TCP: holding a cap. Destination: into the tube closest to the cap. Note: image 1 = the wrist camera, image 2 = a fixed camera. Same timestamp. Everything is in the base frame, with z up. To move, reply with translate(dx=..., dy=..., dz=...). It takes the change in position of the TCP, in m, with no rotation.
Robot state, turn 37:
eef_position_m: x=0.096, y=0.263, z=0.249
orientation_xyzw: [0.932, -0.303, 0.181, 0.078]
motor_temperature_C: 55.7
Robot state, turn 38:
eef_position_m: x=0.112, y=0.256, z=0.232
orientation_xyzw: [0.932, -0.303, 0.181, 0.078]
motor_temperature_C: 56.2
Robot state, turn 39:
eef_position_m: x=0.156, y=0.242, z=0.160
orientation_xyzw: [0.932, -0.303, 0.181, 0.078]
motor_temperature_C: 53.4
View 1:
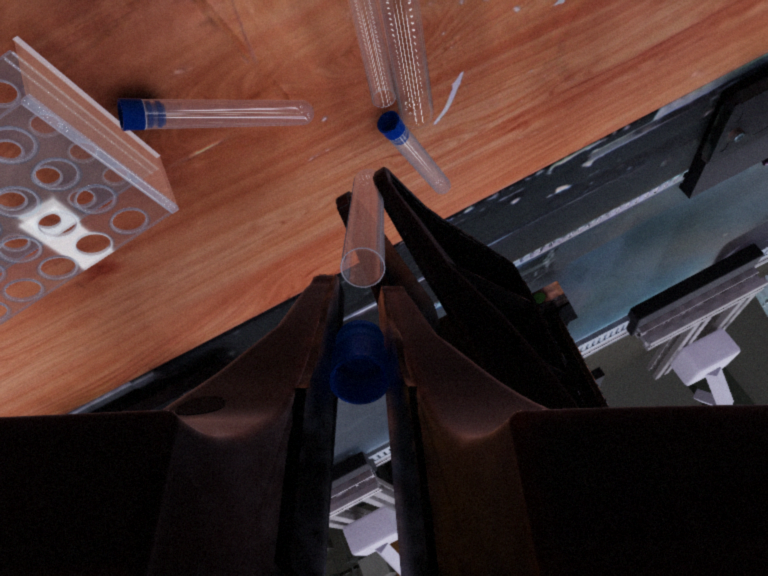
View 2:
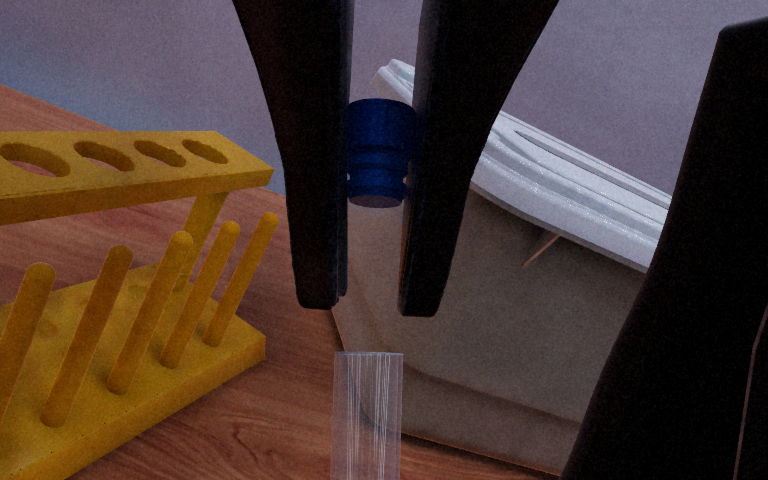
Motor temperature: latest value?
53.4 C

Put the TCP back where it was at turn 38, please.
translate(dx=-0.044, dy=0.014, dz=0.072)
